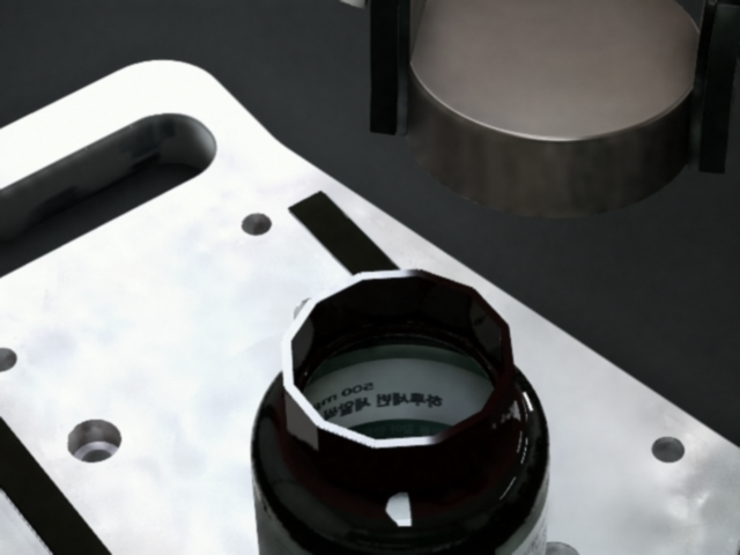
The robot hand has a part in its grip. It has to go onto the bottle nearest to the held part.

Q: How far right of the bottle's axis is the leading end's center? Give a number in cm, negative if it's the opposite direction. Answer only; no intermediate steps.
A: 2.94
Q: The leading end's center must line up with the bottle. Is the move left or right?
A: left
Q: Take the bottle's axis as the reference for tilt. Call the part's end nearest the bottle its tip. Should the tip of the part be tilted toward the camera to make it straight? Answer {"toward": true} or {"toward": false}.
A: {"toward": false}
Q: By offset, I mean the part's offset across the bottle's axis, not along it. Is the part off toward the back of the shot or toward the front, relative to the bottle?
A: Toward the back
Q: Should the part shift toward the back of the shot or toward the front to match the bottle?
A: Toward the front
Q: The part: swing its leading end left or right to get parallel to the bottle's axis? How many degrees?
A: right, 1°
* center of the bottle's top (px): (397, 355)
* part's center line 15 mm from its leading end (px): (553, 58)
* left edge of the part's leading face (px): (403, 121)
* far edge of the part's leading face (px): (546, 36)
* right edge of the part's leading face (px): (696, 126)
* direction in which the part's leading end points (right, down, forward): [0.00, 0.75, 0.67]
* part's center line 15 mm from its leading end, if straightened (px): (551, 64)
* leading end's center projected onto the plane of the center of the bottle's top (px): (541, 349)
